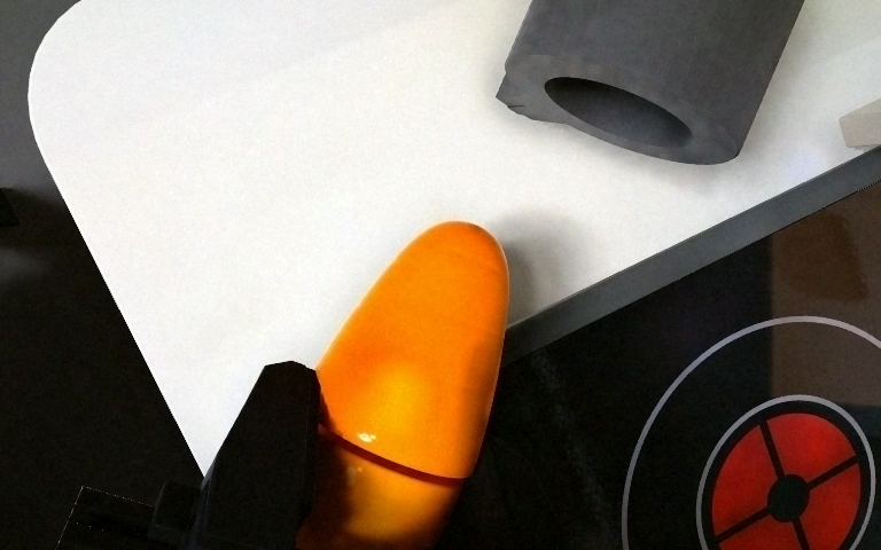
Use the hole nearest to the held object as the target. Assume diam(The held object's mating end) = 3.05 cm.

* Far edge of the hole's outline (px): (605, 131)
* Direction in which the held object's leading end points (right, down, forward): [0.40, -0.92, 0.01]
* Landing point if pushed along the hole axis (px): (542, 71)

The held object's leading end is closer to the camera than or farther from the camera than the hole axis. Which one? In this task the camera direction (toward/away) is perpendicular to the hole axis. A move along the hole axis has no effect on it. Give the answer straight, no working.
Closer

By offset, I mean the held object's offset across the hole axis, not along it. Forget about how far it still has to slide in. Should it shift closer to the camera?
No
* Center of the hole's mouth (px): (617, 113)
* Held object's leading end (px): (476, 225)

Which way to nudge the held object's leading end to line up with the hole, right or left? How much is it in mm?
Right, 17.5 mm

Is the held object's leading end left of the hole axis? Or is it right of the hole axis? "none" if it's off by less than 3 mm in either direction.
Left
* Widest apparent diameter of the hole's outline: 158 px
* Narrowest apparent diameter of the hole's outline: 45 px
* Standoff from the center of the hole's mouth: 33.7 mm

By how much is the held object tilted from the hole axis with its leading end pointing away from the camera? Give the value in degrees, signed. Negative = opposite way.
0
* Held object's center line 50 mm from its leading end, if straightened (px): (377, 455)
